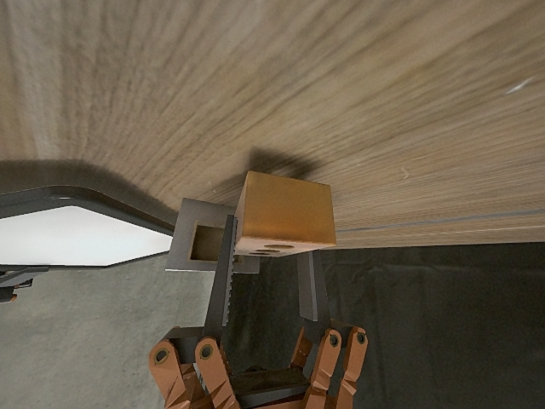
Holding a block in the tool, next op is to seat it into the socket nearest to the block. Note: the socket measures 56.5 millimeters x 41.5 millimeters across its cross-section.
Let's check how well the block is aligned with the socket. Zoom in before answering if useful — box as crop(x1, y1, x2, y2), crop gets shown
crop(140, 150, 350, 360)
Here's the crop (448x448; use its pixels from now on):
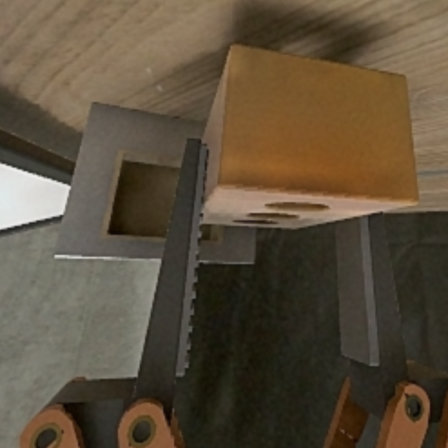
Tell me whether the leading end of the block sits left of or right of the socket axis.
Right
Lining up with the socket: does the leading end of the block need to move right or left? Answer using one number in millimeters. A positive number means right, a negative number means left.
-32
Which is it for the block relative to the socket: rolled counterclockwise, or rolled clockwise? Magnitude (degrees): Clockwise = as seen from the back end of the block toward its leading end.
1° counterclockwise
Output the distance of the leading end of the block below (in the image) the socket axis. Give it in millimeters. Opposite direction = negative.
-3
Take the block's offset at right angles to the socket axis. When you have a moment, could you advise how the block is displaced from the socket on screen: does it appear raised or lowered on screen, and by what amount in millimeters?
Raised, 3 mm
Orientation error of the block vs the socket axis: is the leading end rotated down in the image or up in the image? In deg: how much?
1° down
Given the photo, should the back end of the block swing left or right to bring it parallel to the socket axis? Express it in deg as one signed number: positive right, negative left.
8
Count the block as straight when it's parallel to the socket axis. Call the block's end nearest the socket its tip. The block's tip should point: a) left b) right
a
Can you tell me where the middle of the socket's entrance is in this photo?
[171, 197]
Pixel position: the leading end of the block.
[248, 187]
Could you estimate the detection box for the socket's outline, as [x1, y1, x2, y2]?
[106, 153, 225, 241]
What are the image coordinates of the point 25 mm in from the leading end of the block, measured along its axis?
[259, 178]
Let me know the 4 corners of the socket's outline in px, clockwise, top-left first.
[123, 153], [225, 167], [217, 241], [106, 234]
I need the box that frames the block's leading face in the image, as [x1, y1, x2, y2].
[190, 146, 297, 228]
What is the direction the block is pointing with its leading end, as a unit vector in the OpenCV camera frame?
[-0.29, 0.34, 0.90]
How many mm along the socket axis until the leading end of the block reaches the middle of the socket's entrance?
Hard to tell from nearly end-on: about 23 to 45 mm. A side view would settle it.
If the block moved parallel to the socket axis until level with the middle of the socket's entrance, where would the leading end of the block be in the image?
[229, 195]
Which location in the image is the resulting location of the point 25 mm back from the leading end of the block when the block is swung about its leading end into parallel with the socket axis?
[266, 179]
